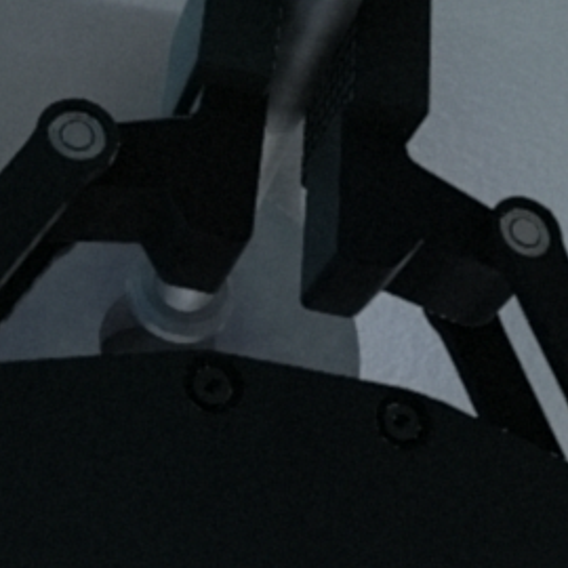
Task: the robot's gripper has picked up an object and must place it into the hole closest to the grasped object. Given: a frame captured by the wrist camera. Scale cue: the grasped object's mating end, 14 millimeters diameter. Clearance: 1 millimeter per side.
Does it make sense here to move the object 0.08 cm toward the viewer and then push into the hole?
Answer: No. Swing the object's tail end 9 degrees toward the viewer, pivoting on its leading end. Then make that move, and push it straight in.
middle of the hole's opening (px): (157, 340)
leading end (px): (176, 299)
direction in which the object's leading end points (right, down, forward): [-0.28, 0.64, 0.71]
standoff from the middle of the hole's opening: 1.22 cm
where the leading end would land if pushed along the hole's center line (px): (161, 336)
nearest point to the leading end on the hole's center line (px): (172, 304)
